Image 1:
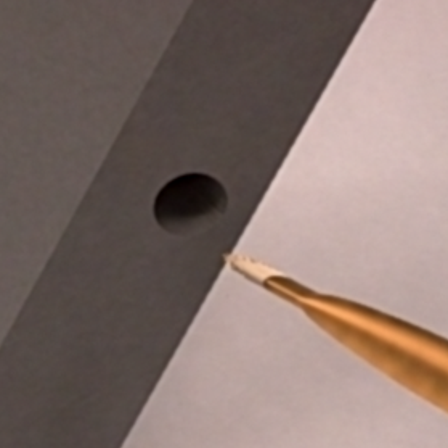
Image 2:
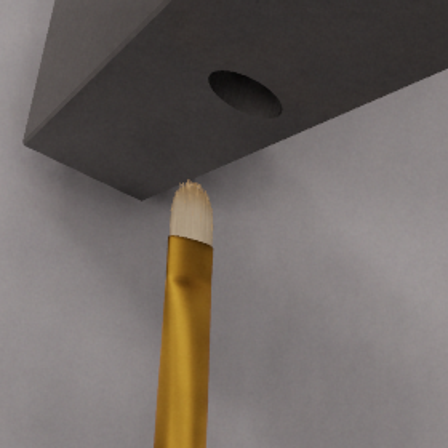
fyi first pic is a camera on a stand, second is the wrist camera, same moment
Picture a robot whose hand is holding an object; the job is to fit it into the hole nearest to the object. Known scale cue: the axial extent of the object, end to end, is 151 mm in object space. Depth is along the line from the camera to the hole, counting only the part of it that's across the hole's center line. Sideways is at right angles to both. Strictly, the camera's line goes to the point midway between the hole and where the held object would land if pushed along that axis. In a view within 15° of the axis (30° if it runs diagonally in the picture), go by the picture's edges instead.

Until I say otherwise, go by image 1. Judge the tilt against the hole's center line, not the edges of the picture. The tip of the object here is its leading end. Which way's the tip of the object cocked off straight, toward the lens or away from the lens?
Toward

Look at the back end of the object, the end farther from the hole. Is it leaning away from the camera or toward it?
Away

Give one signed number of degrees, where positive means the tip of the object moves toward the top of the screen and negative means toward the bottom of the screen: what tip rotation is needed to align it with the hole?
11.9

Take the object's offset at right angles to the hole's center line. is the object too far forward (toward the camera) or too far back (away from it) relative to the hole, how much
too far forward, 3.8 mm

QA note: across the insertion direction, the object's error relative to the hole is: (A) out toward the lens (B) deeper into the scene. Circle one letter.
A

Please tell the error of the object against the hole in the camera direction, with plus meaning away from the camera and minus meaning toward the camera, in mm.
-3.8 mm
